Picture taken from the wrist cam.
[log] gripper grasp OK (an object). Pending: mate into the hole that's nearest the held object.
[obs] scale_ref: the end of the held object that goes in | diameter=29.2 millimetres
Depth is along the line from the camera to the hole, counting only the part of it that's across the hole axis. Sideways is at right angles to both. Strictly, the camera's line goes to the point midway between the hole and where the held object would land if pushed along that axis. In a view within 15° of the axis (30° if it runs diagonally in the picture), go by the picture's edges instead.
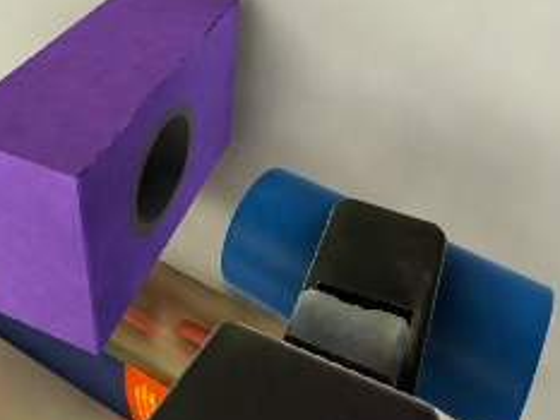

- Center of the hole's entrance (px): (165, 168)
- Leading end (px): (255, 223)
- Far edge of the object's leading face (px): (275, 231)
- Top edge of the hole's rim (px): (183, 115)
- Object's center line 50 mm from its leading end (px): (474, 337)
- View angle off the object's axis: 68.5 degrees
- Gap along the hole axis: 32.8 mm
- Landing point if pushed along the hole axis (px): (132, 181)

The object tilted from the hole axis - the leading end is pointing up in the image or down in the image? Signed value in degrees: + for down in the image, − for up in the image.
-7.5

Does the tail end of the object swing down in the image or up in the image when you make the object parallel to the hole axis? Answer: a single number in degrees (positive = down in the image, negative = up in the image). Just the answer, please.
-7.5

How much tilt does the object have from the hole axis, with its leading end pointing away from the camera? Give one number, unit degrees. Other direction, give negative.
11.8

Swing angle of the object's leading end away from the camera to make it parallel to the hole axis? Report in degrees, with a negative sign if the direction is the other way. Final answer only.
-11.8

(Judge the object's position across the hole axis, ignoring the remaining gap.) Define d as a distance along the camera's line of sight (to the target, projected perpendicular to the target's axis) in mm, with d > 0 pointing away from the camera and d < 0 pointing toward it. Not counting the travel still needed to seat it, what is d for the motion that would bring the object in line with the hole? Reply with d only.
19.8

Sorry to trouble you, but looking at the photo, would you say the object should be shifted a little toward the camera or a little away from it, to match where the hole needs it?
away
